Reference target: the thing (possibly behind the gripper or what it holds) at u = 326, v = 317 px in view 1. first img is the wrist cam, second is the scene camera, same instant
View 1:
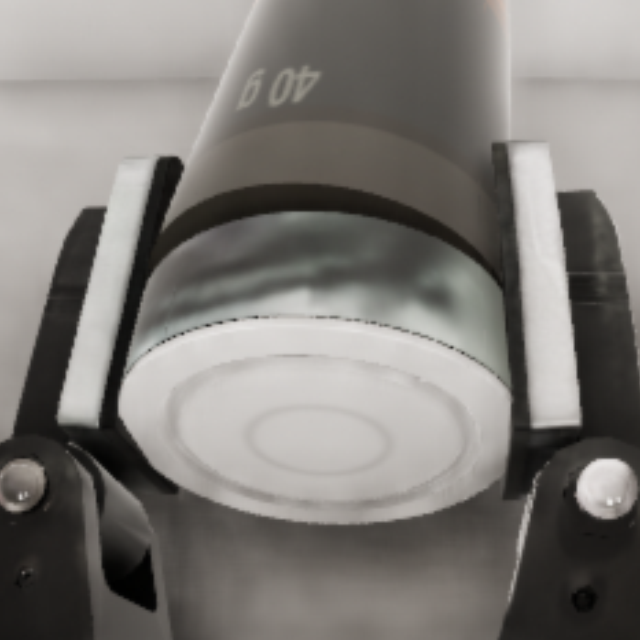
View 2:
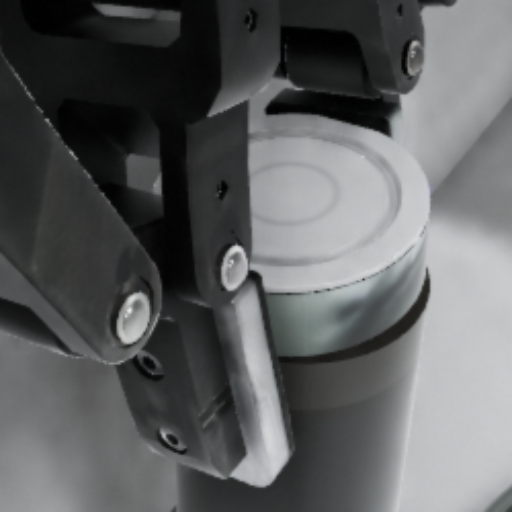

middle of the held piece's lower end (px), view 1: (326, 340)
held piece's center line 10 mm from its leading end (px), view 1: (320, 419)
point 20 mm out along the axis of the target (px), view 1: (294, 479)
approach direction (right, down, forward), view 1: [0.11, -0.64, 0.76]
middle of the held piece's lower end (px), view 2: (291, 257)
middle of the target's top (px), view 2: (296, 271)
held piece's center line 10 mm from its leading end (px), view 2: (289, 207)
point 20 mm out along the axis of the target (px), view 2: (302, 162)
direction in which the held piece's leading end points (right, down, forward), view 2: [0.08, 0.79, 0.61]
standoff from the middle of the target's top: 2.4 mm
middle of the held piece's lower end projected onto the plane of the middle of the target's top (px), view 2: (290, 269)
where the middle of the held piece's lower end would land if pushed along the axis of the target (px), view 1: (329, 323)

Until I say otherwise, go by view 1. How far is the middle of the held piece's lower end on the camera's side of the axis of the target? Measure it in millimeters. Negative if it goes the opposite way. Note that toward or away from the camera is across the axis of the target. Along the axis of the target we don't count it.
-0.9

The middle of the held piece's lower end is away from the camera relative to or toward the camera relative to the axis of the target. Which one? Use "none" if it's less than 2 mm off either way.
none

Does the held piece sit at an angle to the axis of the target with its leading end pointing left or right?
left

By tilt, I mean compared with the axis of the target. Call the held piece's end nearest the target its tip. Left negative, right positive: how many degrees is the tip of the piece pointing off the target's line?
-5°

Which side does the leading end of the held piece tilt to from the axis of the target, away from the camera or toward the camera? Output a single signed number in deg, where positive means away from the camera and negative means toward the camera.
0
